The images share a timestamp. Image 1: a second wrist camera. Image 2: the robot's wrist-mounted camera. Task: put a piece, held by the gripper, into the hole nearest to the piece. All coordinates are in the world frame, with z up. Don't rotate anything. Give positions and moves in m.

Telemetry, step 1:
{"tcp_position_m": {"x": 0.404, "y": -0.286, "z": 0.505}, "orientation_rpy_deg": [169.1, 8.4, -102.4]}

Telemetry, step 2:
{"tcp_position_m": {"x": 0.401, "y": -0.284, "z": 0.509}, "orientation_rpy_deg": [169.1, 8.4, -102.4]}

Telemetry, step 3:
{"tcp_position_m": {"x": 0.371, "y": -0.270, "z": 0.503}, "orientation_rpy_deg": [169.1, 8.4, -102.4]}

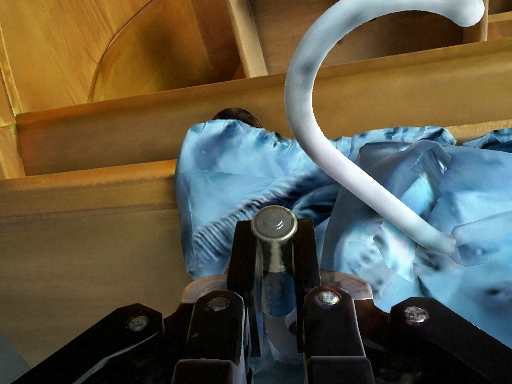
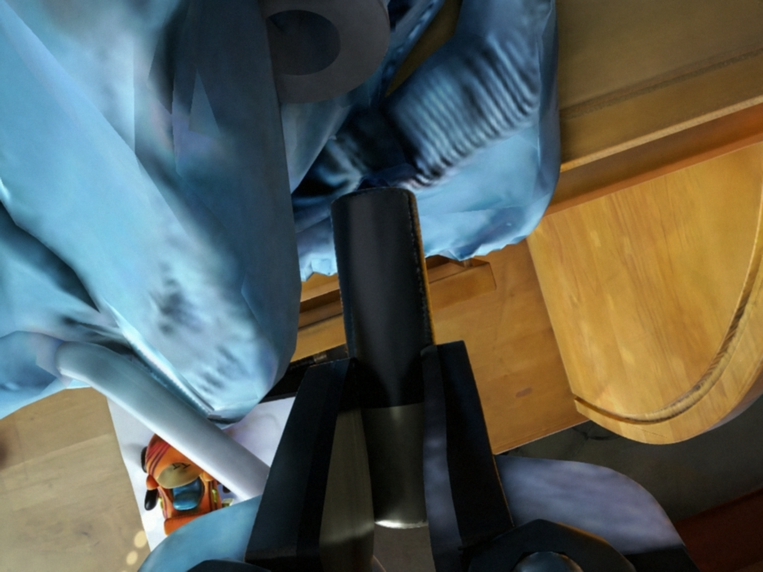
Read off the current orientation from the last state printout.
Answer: [169.1, 8.4, -102.4]

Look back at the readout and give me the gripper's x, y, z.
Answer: {"x": 0.371, "y": -0.270, "z": 0.503}
